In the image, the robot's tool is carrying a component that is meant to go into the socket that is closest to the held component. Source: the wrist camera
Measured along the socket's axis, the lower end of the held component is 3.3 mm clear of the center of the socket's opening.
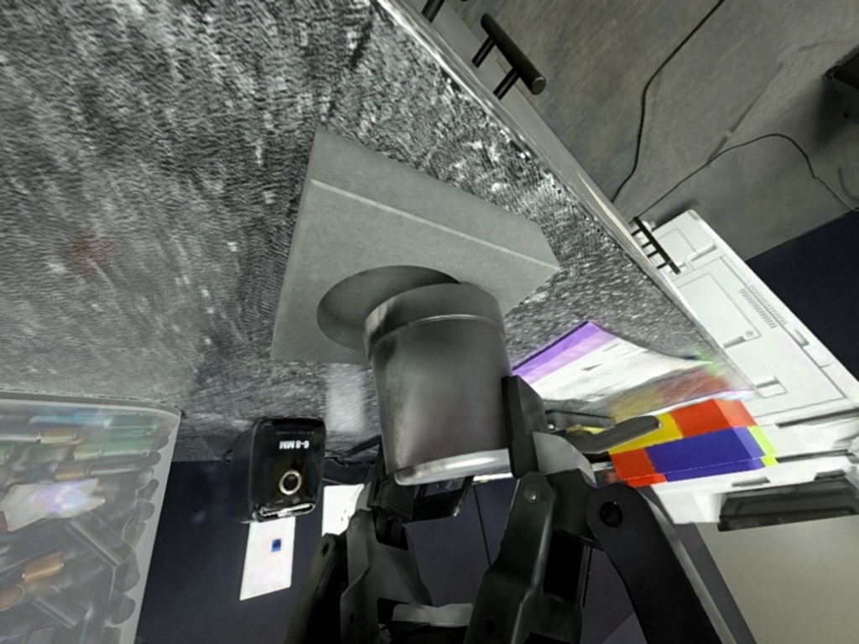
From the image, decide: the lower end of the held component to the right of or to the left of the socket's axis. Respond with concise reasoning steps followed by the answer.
Leading end at (432, 326), socket at (396, 318)
Gap along the axis ≈ 3.3 mm
Pushed straight in, it lands at (431, 321)
Its miss has a component of 34.4 px to the right
Scale that way ≈ 1.87 px/mm
Offset = 34.4 / 1.87 = 18.4 mm
=> Right
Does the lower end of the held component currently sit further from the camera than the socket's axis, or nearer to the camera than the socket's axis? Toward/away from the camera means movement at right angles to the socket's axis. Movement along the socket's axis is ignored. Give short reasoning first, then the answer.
Leading end at (432, 326), socket at (396, 318)
Gap along the axis ≈ 3.3 mm
Pushed straight in, it lands at (431, 321)
Its miss has a component of 8.4 px further from the camera
Scale that way ≈ 1.0 px/mm
Offset = 8.4 / 1.0 = 8.4 mm
=> Further
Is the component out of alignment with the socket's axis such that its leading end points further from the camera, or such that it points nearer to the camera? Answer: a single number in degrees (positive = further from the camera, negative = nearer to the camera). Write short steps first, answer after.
Leading end at (432, 326)
50 mm back along its center line: (449, 420)
If it were straight, that would be at (449, 419)
The difference has a component of 0.5 px further from the camera
At about 0.54 px/mm, that's 0.5 / 0.54 = 0.9 mm
Its back end leans asin(0.9 / 50) = 1° that way, so its leading end points nearer to the camera
=> -1
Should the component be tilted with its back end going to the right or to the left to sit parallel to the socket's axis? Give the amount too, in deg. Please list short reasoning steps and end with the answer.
Leading end at (432, 326)
50 mm back along its center line: (449, 420)
If it were straight, that would be at (449, 419)
The difference has a component of 0.8 px to the right
At about 2.18 px/mm, that's 0.8 / 2.18 = 0.4 mm
Its back end leans asin(0.4 / 50) = 0° that way
=> 0°
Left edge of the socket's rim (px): (319, 329)
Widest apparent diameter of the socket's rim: 155 px
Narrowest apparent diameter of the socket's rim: 87 px
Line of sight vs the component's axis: 60°
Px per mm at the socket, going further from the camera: 1.1
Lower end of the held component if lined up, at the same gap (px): (396, 323)
